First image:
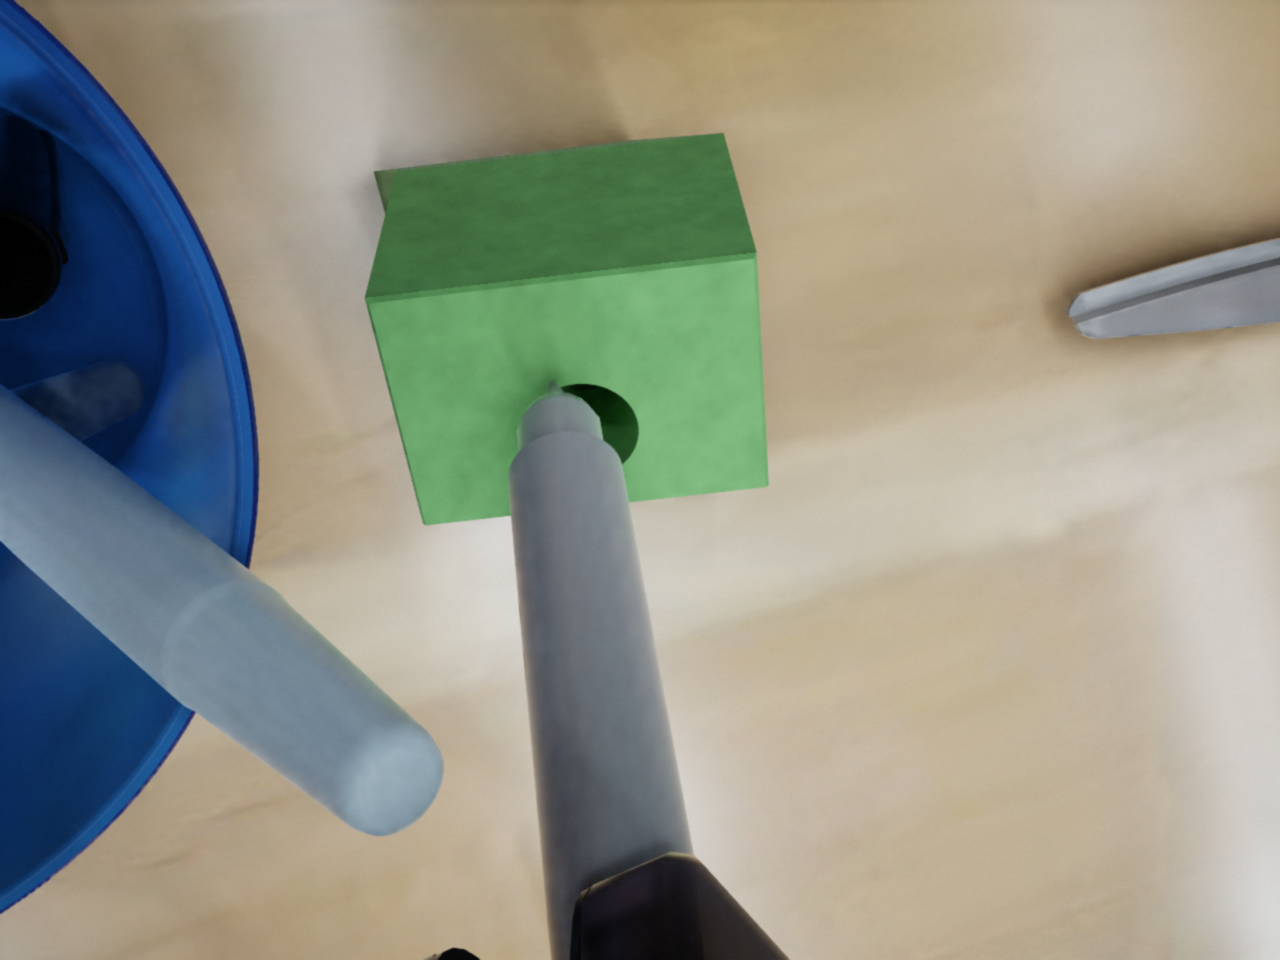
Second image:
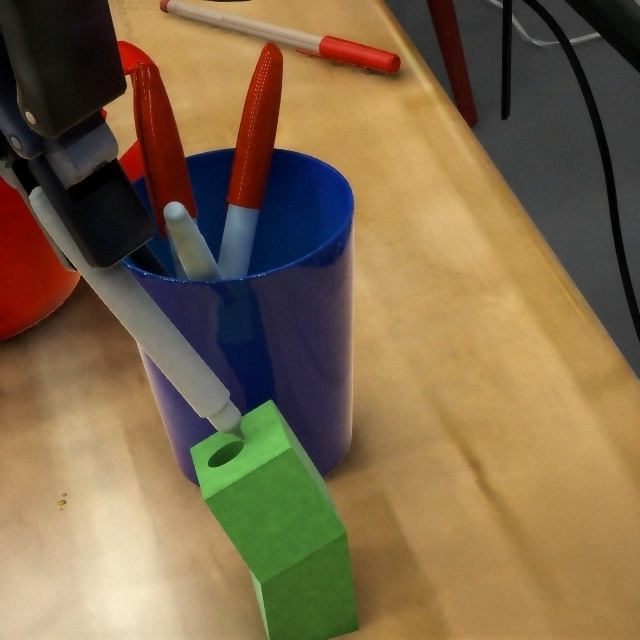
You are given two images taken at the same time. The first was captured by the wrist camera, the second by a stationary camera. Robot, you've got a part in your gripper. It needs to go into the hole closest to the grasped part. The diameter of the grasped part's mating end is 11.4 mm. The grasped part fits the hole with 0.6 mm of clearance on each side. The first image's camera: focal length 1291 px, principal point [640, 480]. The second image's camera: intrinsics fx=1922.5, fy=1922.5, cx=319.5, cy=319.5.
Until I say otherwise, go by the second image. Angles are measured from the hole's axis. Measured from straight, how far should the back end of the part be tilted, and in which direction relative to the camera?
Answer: 4°, away from the camera
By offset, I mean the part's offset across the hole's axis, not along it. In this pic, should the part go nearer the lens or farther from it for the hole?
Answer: Nearer
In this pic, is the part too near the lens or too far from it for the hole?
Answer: Too far
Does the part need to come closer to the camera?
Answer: Yes.
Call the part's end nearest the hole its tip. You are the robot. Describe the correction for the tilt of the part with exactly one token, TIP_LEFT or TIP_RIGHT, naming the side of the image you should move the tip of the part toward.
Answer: TIP_LEFT
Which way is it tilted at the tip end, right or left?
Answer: right
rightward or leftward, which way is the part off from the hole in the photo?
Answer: rightward
